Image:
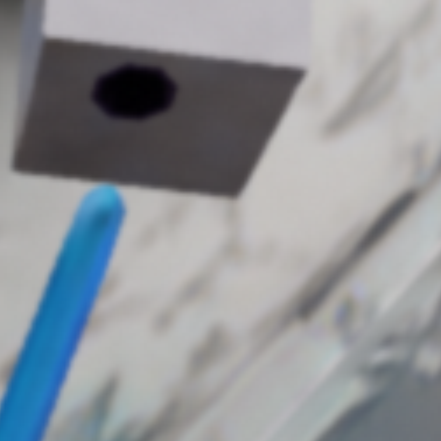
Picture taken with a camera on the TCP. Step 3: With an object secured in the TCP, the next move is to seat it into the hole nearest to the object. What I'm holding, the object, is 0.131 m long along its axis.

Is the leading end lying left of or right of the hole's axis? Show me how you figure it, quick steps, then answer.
Leading end at (109, 192), hole at (134, 93)
Gap along the axis ≈ 12.1 mm
Pushed straight in, it lands at (114, 102)
Its miss has a component of 19.0 px left
Scale that way ≈ 8.55 px/mm
Offset = 19.0 / 8.55 = 2.2 mm
Final answer: left
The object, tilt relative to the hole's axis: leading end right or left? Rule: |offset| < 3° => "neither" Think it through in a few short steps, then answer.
Leading end at (109, 192)
30 mm back along its center line: (23, 416)
If it were straight, that would be at (95, 430)
The difference has a component of 73.1 px left
At about 9.01 px/mm, that's 73.1 / 9.01 = 8.1 mm
Its tail end leans asin(8.1 / 30) = 16° that way, so its leading end points right
Final answer: right
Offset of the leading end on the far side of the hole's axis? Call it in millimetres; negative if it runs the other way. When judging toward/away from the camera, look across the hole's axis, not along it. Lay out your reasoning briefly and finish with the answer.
Leading end at (109, 192), hole at (134, 93)
Gap along the axis ≈ 12.1 mm
Pushed straight in, it lands at (114, 102)
Its miss has a component of 8.9 px away from the camera
Scale that way ≈ 5.58 px/mm
Offset = 8.9 / 5.58 = 1.6 mm
Final answer: 1.6
